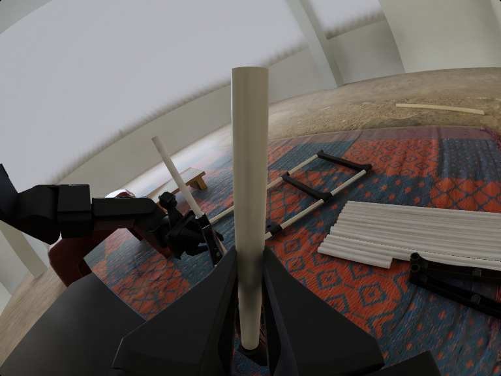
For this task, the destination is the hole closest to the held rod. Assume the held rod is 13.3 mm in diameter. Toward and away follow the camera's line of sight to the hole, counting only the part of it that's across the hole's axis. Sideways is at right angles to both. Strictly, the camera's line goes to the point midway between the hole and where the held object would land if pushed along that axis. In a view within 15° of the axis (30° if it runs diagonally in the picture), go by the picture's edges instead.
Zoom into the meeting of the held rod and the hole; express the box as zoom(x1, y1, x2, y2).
zoom(190, 276, 290, 376)
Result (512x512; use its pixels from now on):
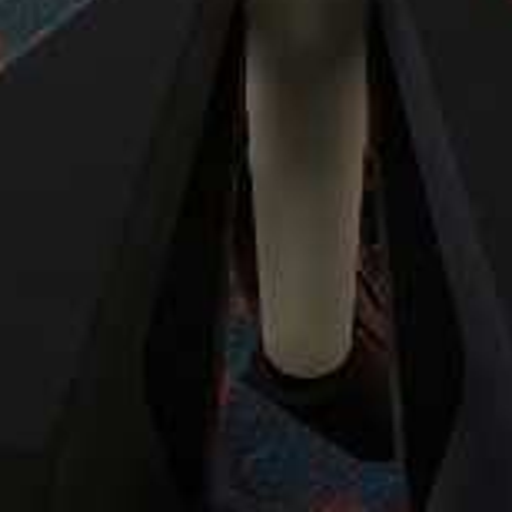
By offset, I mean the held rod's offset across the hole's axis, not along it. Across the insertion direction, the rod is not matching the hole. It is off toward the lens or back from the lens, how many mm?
Toward the lens, 2.8 mm.
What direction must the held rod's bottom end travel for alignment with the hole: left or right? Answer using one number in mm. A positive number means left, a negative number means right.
2.0
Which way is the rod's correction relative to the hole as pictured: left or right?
Left
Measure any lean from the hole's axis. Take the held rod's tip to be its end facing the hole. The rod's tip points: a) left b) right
a
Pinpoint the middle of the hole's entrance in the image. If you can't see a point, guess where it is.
(304, 354)
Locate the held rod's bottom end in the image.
(307, 340)
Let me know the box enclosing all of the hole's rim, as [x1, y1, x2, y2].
[266, 318, 343, 391]
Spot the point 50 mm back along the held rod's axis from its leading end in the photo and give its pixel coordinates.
(307, 170)
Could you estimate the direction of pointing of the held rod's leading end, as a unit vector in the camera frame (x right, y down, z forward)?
[0.00, 0.92, 0.40]
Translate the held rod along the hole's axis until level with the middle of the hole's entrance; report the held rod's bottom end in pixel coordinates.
(324, 354)
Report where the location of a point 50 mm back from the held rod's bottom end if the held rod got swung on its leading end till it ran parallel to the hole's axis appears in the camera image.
(143, 189)
